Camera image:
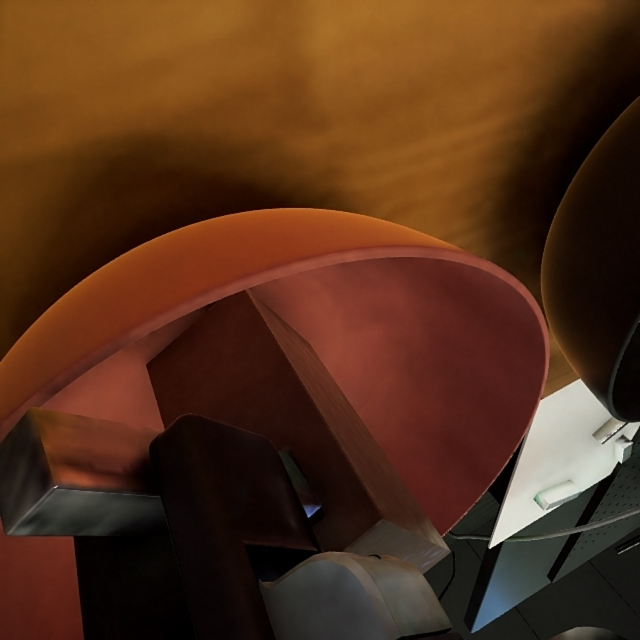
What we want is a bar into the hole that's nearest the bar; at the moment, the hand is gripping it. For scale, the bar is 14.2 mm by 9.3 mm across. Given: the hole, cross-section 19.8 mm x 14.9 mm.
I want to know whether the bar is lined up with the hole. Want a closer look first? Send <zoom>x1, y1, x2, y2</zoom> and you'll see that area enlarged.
<zoom>110, 310, 440, 640</zoom>
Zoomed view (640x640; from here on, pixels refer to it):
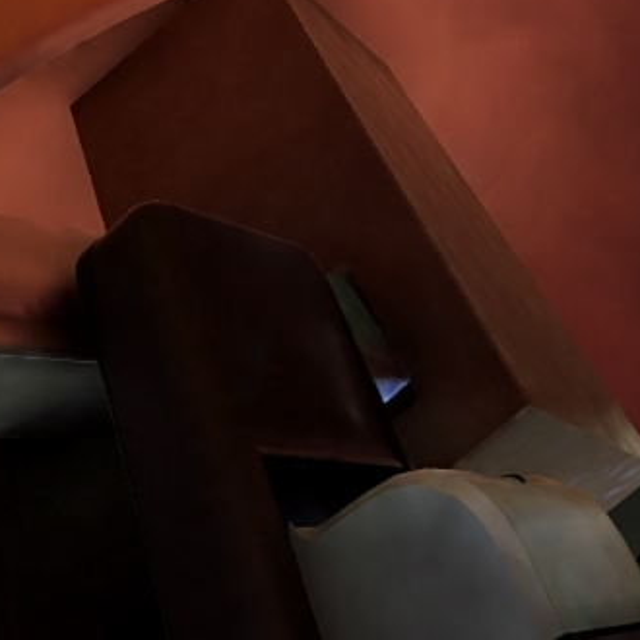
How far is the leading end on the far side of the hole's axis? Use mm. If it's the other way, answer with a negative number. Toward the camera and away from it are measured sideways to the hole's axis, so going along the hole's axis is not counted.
-5
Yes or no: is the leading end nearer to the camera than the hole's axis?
Yes
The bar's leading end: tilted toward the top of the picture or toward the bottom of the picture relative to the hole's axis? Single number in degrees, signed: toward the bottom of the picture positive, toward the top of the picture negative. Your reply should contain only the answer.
-10
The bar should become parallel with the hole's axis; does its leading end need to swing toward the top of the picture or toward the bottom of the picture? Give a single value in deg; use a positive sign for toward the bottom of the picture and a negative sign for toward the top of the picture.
10
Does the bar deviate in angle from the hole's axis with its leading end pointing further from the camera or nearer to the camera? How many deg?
Further, 3°
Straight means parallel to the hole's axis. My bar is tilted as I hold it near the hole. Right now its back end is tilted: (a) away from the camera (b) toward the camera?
b
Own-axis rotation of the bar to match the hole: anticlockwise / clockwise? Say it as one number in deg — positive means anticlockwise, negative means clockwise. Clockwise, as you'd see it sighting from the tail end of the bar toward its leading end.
-4
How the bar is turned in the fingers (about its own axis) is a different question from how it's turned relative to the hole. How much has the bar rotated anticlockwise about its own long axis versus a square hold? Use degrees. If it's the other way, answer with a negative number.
6
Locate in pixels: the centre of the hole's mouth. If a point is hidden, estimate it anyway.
(330, 366)
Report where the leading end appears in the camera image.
(350, 354)
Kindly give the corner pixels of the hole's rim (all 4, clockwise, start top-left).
(253, 336), (345, 258), (418, 399), (312, 486)
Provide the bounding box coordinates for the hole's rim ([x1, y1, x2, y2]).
[253, 258, 418, 486]
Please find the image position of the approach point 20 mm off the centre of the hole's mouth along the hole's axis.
(218, 320)
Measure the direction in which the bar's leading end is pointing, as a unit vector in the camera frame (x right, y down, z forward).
[0.50, 0.33, 0.80]
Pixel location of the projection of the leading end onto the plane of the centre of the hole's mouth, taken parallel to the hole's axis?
(368, 362)
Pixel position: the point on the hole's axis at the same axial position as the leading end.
(312, 358)
